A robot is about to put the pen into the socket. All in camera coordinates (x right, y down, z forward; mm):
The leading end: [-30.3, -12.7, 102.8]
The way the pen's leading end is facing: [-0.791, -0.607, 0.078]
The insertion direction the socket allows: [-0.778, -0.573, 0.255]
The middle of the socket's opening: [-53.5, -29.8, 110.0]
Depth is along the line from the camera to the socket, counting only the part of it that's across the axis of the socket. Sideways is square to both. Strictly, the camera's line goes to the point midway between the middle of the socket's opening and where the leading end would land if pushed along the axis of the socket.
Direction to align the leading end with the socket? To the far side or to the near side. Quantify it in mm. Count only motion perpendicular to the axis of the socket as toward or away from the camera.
0.4 mm to the near side
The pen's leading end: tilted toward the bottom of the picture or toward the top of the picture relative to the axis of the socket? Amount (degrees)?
0.3 degrees up
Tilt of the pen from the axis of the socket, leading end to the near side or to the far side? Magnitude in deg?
10.4 degrees to the near side
